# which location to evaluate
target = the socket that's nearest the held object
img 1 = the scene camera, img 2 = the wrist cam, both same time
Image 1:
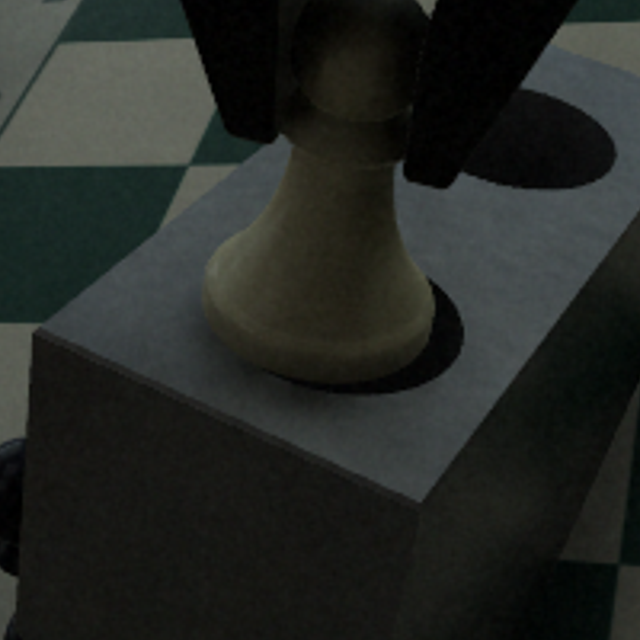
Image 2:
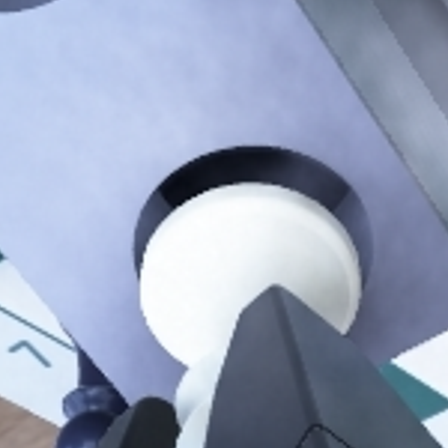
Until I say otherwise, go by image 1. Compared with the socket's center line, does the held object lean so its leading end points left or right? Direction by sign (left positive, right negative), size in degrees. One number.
0
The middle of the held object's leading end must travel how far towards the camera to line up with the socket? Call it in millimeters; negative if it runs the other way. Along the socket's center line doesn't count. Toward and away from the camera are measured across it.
-1
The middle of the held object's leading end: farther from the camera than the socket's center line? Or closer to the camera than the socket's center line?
Closer
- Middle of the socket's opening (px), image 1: [339, 314]
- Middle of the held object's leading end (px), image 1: [315, 317]
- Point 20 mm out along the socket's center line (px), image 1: [374, 121]
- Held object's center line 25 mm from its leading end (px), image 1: [359, 69]
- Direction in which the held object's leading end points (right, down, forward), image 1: [-0.13, 0.83, 0.54]
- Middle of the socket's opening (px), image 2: [254, 251]
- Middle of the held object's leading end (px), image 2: [251, 272]
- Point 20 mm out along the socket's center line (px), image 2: [253, 383]
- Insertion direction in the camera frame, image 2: [-0.08, -0.44, 0.89]
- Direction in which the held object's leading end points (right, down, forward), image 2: [-0.08, -0.44, 0.90]
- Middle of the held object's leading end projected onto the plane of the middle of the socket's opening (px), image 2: [251, 272]
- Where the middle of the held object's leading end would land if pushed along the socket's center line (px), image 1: [314, 317]
